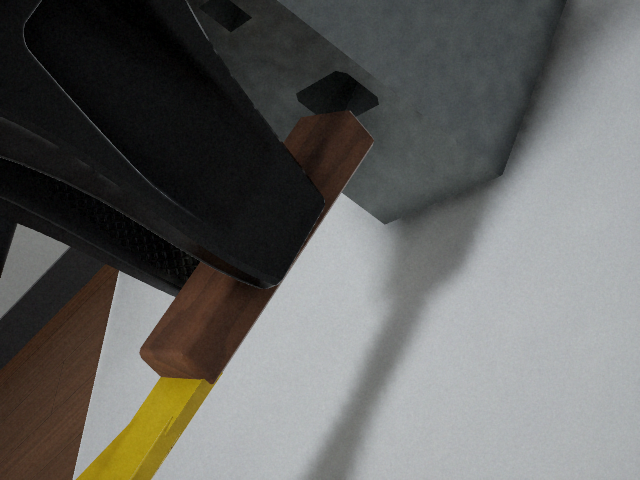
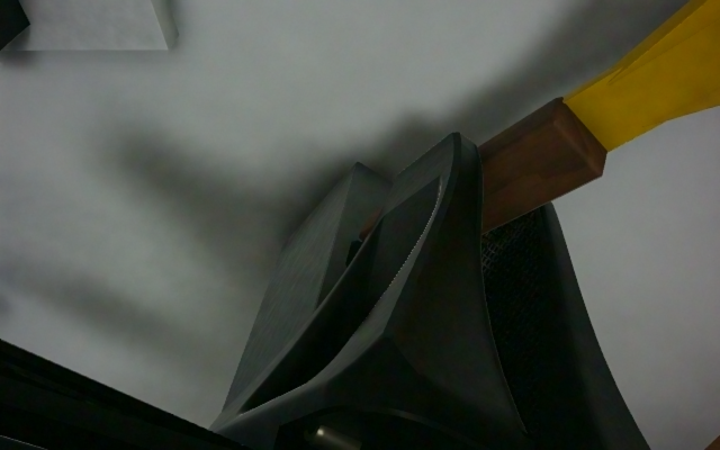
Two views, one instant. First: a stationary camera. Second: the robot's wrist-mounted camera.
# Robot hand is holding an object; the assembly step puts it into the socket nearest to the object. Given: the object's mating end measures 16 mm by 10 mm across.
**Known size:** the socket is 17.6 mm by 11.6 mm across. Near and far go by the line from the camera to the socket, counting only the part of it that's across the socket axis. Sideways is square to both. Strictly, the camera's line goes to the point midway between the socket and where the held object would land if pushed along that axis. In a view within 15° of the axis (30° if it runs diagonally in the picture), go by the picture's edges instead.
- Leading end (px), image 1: (340, 126)
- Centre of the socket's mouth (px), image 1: (337, 99)
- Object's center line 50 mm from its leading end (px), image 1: (207, 320)
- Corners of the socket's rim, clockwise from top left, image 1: (291, 96), (340, 68), (383, 102), (333, 128)
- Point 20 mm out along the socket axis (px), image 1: (302, 176)
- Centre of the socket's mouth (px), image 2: (375, 268)
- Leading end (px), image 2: (383, 246)
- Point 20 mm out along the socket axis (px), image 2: (420, 229)
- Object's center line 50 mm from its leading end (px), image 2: (535, 161)
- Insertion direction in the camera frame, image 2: [-0.53, 0.52, 0.67]
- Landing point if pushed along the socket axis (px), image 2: (369, 258)
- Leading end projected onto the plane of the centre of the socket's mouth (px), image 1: (351, 100)
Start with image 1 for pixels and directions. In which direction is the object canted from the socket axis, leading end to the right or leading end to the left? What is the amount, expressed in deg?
Right, 9 degrees
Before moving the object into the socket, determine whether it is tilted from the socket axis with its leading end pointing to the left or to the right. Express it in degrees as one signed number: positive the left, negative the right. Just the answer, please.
-9
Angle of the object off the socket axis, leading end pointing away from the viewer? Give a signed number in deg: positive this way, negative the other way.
-4
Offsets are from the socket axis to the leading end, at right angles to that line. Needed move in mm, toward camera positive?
-1.5 mm
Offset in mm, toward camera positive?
1.5 mm
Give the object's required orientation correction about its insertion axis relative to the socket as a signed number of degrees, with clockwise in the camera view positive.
-10°
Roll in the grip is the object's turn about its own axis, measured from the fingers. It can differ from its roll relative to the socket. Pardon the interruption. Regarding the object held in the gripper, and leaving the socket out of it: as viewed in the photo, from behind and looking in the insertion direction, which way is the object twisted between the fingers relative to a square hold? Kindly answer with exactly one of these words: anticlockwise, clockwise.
clockwise
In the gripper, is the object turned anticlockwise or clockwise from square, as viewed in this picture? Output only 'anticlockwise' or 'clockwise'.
clockwise
